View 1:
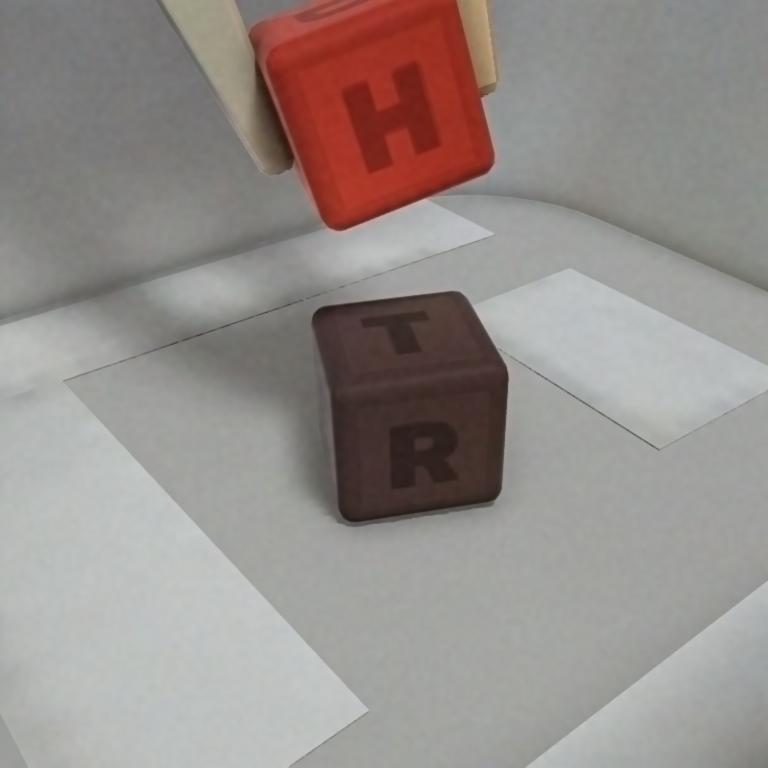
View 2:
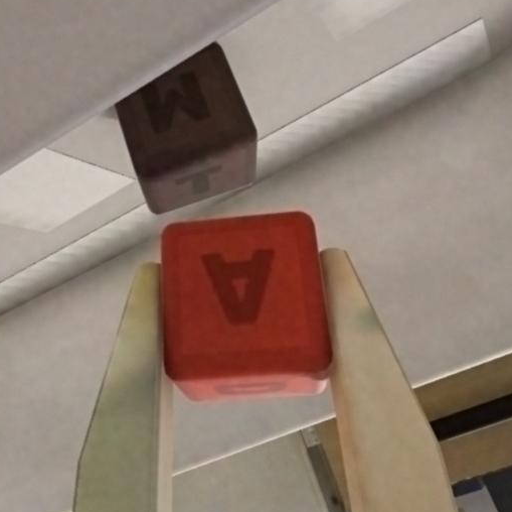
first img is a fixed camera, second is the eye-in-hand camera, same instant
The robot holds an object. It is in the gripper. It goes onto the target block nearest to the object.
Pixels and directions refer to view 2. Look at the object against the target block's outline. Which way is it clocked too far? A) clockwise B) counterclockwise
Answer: B
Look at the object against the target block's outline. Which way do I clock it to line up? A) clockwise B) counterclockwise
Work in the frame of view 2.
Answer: A
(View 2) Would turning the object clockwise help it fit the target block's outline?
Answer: Yes.
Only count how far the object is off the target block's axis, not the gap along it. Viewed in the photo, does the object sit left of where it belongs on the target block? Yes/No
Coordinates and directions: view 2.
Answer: No
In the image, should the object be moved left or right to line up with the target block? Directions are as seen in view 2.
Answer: Left
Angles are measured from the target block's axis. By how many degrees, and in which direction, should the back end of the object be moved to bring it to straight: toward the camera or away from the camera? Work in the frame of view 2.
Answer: 5°, away from the camera
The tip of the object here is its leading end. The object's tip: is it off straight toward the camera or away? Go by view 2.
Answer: Away, by 5°.
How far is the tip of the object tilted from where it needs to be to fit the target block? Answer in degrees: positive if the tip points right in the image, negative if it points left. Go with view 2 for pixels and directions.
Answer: +15°
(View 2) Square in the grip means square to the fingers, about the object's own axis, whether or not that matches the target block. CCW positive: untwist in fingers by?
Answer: -2°
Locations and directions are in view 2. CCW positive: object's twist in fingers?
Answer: +2°
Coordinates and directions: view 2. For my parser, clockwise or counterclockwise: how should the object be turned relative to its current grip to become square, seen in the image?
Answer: clockwise
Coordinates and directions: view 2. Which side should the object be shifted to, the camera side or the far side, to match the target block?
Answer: The far side, 17.0 mm.
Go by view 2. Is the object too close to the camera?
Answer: Yes.
